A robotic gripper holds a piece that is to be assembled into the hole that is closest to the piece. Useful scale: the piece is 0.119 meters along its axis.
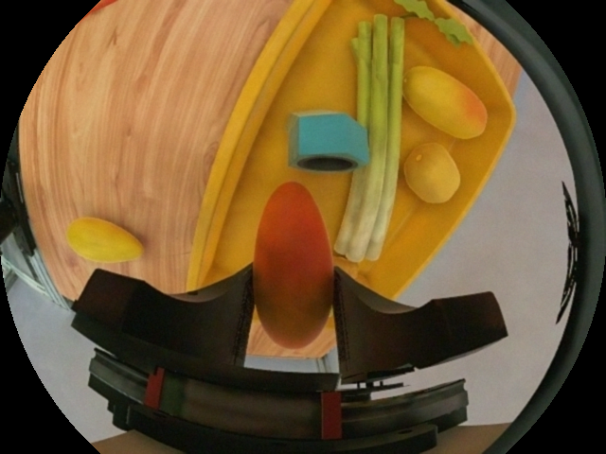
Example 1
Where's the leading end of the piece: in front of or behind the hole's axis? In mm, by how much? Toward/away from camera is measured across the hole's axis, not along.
Can't tell exactly from this view: somewhere between 13 mm in front and 2 mm in front. I'd look again from closer, or from another side.
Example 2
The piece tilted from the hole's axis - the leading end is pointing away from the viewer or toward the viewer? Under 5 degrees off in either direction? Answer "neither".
neither
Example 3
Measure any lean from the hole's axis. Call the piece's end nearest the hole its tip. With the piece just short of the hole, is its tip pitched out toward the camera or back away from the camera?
Back away from the camera
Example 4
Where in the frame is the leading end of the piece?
(291, 181)
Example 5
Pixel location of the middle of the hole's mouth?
(327, 164)
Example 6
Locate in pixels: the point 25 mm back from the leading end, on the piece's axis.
(291, 218)
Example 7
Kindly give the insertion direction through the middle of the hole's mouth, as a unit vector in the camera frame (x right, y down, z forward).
[0.00, -1.00, -0.03]
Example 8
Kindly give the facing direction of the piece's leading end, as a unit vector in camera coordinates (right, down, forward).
[-0.01, -1.00, 0.03]
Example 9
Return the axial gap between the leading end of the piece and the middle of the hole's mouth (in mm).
13
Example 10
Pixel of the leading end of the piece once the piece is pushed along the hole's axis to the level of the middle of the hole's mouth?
(291, 163)
